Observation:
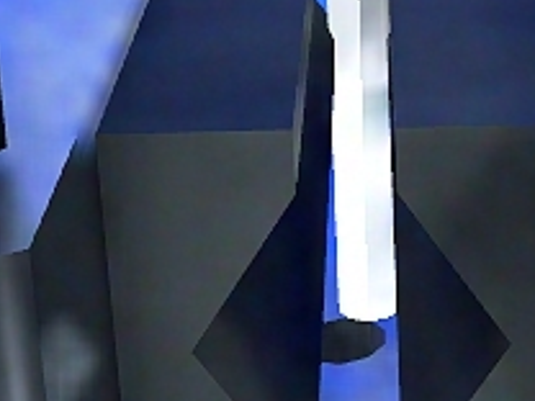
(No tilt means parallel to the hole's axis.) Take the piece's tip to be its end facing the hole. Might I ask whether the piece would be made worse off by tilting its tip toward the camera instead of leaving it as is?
Yes
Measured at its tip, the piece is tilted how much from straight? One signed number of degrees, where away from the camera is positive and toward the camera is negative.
-2°
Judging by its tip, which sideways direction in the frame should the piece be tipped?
Right
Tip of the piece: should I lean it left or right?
Right.
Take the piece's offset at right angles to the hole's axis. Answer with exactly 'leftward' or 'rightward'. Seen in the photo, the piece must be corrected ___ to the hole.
leftward
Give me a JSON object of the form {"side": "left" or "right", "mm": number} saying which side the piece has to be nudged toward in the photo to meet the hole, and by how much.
{"side": "left", "mm": 2.5}
